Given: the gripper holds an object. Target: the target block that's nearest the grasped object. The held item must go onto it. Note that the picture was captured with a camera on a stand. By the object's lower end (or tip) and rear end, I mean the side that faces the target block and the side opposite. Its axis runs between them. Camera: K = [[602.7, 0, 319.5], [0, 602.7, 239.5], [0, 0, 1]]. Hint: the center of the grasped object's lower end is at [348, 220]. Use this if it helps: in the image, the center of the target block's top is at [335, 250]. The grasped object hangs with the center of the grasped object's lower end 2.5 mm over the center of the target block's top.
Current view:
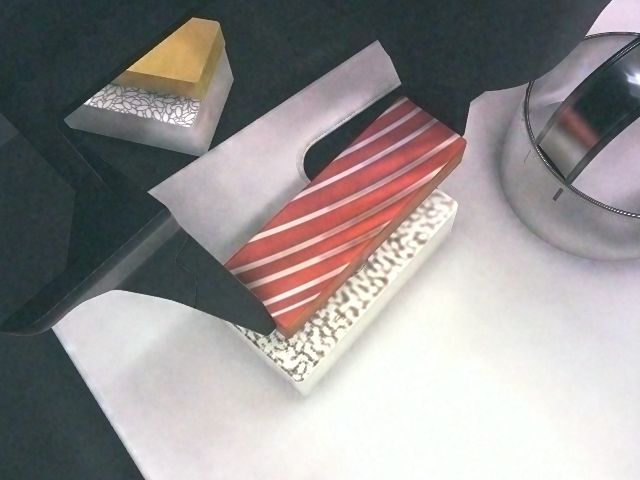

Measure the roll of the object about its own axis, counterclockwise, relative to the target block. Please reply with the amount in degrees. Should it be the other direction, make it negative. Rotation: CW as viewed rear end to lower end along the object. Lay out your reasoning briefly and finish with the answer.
Across its lower end, its midline runs from [317, 195] to [381, 246]
Matched to the target block, that would run from [316, 196] to [381, 245]
So it's rolled about 2° clockwise
=> -2
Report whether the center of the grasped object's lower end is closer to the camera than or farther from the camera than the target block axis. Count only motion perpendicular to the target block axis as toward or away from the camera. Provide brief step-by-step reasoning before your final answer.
Lower end at [348, 220], target block at [335, 250]
Gap along the axis ≈ 2.5 mm
Pushed straight on, it lands at [348, 224]
Its miss has a component of 25.8 px farther from the camera
Scale that way ≈ 3.17 px/mm
Offset = 25.8 / 3.17 = 8.1 mm
=> farther
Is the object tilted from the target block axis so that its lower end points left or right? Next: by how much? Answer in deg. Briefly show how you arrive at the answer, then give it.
Lower end at [348, 220]
10 mm back along its center line: [347, 204]
If it were straight, that would be at [348, 205]
The difference has a component of 0.8 px left
At about 3.64 px/mm, that's 0.8 / 3.64 = 0.2 mm
Its rear end leans asin(0.2 / 10) = 1° that way, so its lower end points right
=> 1 deg right
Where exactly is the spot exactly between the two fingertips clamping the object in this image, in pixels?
[362, 219]
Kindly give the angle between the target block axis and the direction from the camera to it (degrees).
22
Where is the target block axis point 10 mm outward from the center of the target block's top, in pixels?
[334, 236]
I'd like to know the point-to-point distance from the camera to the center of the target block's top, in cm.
17.4 cm
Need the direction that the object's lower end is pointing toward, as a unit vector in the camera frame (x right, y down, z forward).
[0.06, 0.41, 0.91]
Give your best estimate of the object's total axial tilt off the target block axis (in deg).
2
